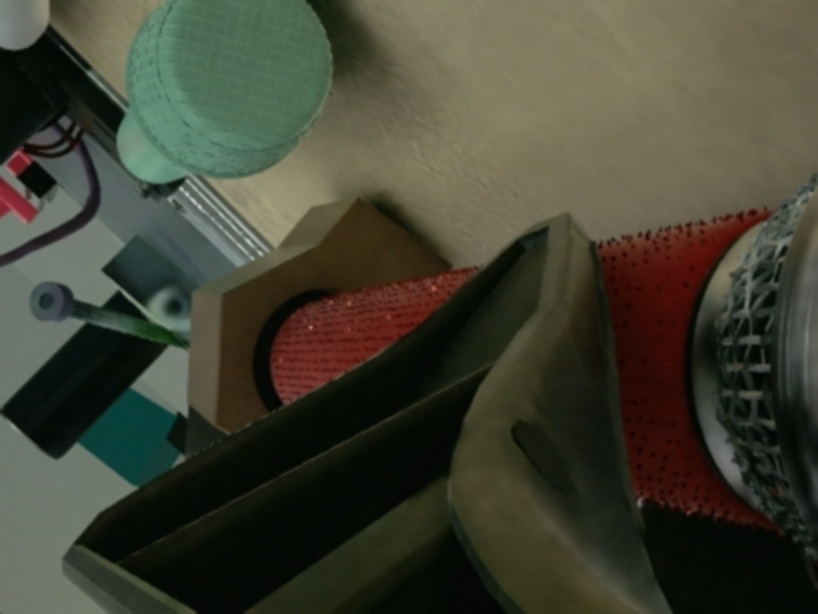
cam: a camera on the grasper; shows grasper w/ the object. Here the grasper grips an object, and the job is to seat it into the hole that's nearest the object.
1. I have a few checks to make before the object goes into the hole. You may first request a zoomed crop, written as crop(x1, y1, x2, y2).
crop(230, 190, 520, 480)
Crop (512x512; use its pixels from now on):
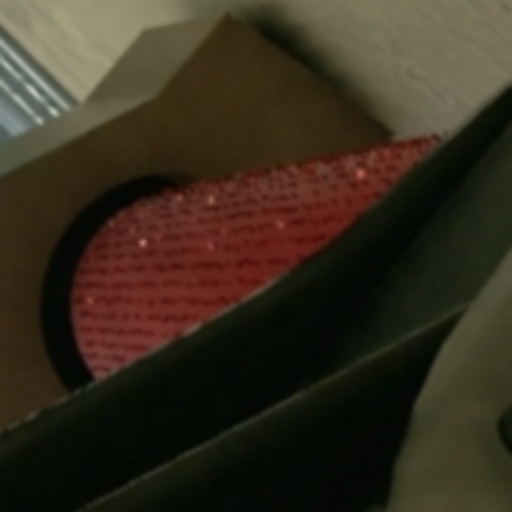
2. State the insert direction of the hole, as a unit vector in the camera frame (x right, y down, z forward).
[-0.38, -0.04, 0.93]
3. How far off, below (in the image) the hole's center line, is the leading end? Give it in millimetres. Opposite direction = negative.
-0.5
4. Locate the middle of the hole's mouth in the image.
(171, 305)
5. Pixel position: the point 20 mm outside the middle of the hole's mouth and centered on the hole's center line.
(209, 317)
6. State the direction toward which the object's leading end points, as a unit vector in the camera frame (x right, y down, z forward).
[-0.38, 0.05, 0.92]
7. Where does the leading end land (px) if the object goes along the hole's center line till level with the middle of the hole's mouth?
(175, 303)
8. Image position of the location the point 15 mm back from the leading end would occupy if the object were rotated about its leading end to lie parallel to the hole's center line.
(208, 313)
